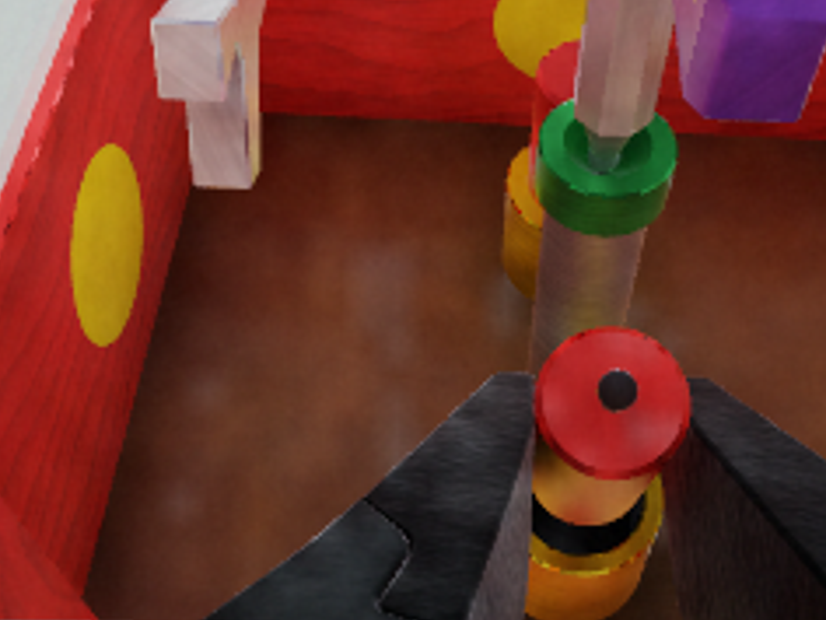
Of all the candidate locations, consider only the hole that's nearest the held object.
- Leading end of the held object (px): (586, 464)
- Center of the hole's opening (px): (580, 492)
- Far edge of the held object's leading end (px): (599, 407)
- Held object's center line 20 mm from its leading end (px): (601, 428)
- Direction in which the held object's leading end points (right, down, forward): [-0.03, 0.37, 0.93]
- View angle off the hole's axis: 25°
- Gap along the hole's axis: 4.3 mm
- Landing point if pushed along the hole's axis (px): (582, 480)
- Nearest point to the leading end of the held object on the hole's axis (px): (583, 476)
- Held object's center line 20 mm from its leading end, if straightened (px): (605, 378)
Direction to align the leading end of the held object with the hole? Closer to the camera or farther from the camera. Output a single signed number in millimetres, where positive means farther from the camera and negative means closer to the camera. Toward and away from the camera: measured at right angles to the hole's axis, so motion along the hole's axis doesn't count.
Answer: -1.5
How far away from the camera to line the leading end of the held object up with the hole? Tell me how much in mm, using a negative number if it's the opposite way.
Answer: -1.5
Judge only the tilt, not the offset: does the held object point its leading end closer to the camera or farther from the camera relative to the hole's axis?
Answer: Farther
